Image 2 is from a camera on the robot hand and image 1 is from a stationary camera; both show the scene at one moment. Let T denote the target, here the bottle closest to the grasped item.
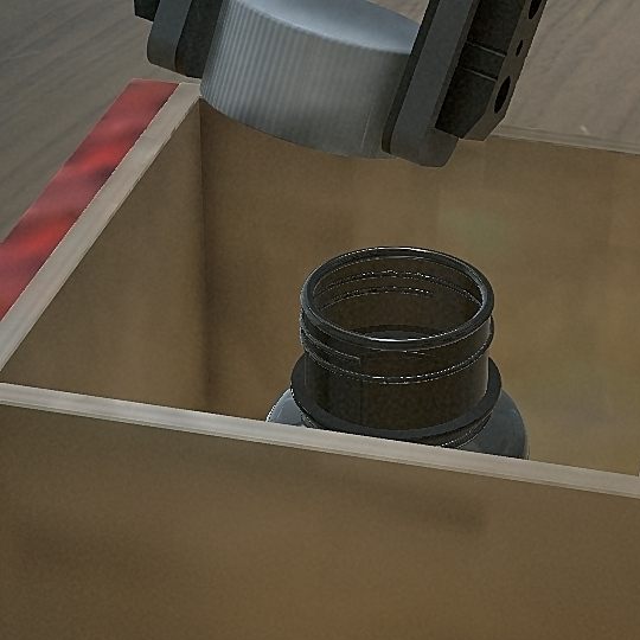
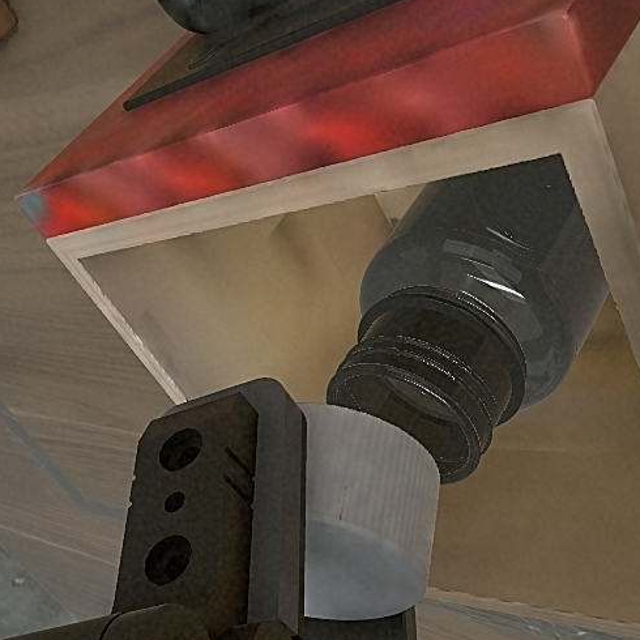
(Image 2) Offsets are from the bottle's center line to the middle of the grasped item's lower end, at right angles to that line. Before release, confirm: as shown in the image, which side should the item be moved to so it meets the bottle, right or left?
Right

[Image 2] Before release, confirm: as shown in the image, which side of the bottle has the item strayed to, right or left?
Left

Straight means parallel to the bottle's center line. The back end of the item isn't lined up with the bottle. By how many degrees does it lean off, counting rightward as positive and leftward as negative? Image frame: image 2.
+19°

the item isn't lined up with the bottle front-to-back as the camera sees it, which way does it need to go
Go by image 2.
back, away from the camera
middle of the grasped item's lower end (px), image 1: (307,118)
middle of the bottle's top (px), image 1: (398,291)
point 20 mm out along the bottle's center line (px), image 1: (399,186)
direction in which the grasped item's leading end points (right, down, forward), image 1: [-0.30, 0.90, 0.31]
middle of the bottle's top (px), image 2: (398,431)
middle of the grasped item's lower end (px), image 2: (324,469)
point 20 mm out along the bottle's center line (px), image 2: (349,510)
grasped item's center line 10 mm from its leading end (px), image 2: (314,524)
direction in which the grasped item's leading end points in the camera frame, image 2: [0.18, -0.86, 0.48]
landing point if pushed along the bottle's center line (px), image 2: (395,360)
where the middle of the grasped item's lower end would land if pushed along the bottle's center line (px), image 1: (308,251)

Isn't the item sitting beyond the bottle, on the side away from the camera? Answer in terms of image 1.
Yes

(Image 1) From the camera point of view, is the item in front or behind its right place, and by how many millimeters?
Behind, 13.1 mm
